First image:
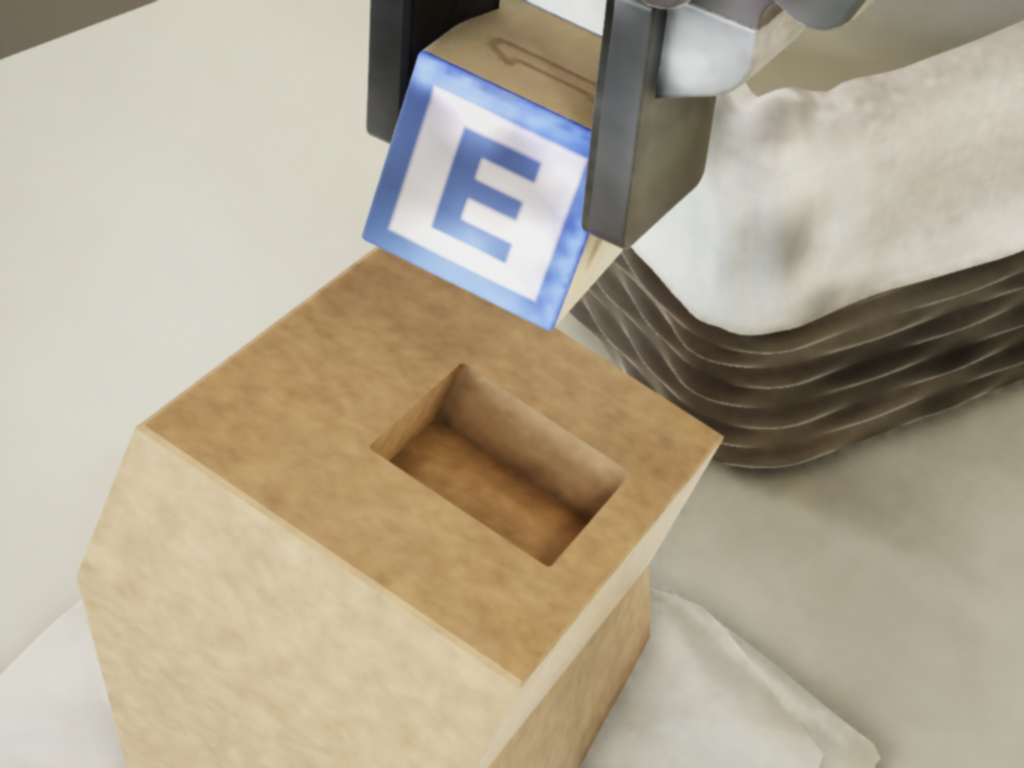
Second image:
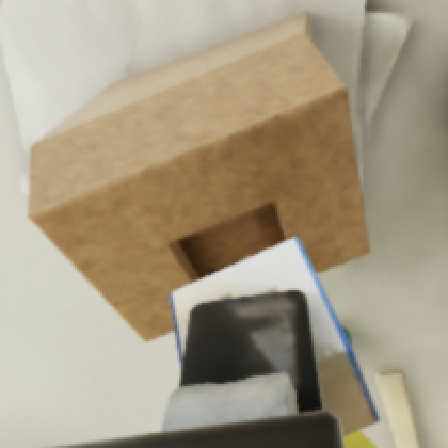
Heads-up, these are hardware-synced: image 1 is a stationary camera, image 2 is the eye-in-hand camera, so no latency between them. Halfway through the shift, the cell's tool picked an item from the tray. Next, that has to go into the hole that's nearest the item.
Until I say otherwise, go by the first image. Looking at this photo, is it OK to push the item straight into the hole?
Not yet. Tilt the item's back end 6 degrees to the right, pivoting on its leading end. Roll it 3 degrees clockwise, as seen from its back end. Move the item 15 mm to the right and 5 mm toward the viewer. Then slide it straight in.

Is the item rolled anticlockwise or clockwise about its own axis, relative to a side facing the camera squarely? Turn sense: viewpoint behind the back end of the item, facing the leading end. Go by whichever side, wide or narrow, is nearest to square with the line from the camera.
Clockwise
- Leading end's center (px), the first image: [494, 246]
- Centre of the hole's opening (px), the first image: [503, 460]
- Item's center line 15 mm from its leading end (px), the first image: [526, 157]
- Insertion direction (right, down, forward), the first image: [-0.38, 0.74, 0.55]
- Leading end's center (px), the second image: [255, 304]
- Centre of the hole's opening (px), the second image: [237, 256]
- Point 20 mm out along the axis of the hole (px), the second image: [256, 310]
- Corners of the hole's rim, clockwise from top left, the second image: [166, 244], [275, 200], [298, 267], [206, 304]
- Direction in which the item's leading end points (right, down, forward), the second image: [-0.24, -0.65, 0.72]
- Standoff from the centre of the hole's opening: 29 mm
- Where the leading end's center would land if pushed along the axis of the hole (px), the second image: [226, 219]
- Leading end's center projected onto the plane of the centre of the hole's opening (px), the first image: [421, 397]
